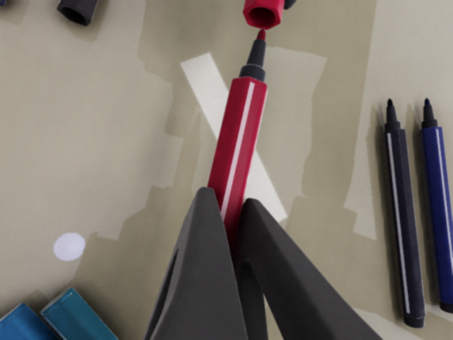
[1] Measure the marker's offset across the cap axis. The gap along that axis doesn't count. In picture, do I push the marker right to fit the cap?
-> No
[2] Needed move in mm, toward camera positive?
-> -1 mm
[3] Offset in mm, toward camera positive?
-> 1 mm
